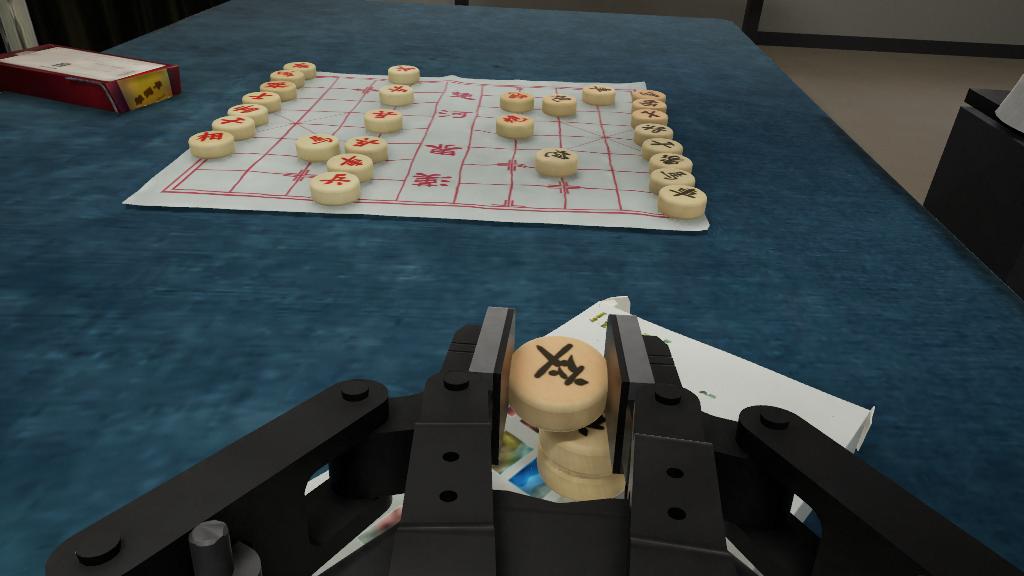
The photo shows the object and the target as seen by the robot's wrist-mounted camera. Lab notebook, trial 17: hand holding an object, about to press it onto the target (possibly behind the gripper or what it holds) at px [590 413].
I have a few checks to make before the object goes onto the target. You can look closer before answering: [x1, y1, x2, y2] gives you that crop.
[420, 286, 710, 576]
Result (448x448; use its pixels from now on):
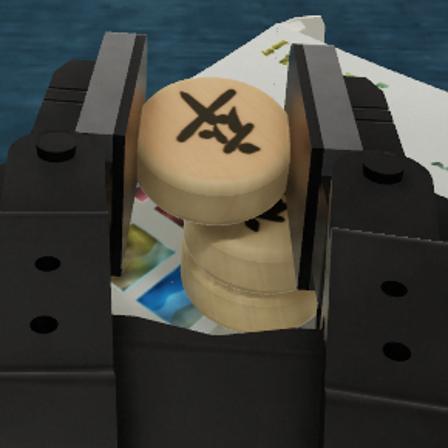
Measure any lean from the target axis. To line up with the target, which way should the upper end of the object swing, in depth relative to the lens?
Away from the lens
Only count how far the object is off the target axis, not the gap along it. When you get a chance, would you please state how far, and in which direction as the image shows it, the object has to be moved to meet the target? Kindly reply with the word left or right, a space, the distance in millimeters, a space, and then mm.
right 9.0 mm
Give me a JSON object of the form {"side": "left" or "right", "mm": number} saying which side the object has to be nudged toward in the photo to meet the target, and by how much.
{"side": "right", "mm": 9.0}
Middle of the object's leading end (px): (211,169)
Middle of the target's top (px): (264,197)
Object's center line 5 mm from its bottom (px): (213,147)
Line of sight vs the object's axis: 44°
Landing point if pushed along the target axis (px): (209,191)
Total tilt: 6°
